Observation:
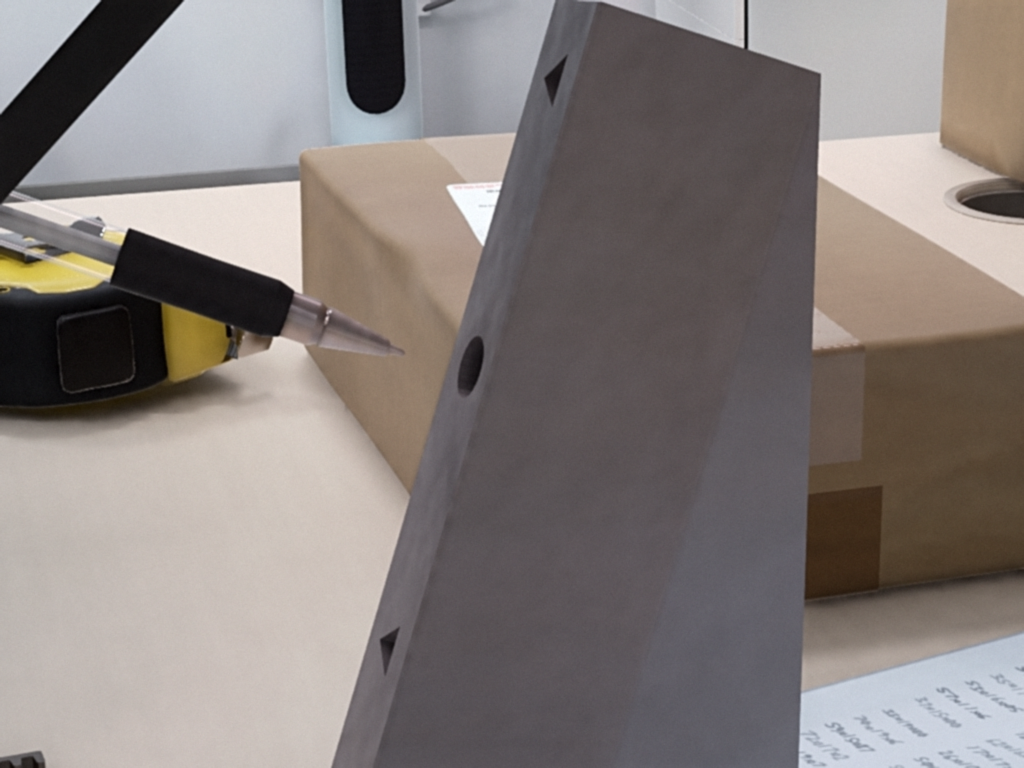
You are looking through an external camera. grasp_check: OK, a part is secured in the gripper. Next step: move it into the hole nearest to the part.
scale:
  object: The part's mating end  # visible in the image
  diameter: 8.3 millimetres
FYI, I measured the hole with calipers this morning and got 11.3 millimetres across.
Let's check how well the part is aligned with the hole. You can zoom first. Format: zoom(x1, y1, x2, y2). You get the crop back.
zoom(260, 210, 540, 490)
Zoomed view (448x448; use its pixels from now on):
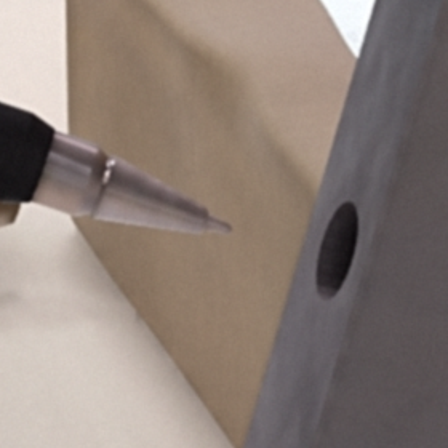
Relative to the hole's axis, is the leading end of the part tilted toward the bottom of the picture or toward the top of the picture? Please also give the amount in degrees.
Down, 4.4°
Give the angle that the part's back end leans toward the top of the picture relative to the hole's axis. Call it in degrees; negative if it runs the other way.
4.4
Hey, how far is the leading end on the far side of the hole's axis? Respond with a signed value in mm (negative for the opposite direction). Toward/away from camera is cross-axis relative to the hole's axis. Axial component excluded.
7.6
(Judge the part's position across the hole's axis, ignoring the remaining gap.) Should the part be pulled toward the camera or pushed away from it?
pulled
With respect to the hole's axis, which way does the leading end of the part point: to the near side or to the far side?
Near side
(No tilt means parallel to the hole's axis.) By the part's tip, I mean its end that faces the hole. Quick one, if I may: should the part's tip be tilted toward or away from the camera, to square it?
Away
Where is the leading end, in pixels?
(231, 230)
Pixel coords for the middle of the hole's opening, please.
(336, 251)
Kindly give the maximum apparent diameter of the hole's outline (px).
103 px
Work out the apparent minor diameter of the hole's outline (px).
35 px
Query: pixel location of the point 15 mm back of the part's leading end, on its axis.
(103, 186)
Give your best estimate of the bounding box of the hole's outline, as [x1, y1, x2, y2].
[315, 201, 358, 301]
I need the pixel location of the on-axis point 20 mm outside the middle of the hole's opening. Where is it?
(169, 207)
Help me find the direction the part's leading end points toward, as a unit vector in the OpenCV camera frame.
[0.94, 0.32, 0.15]
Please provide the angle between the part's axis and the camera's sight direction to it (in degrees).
84.3°
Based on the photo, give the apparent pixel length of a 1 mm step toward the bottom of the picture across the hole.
9.1
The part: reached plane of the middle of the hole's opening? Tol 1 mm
No
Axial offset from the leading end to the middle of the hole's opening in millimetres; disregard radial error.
10.0 mm
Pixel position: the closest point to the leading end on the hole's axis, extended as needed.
(253, 229)
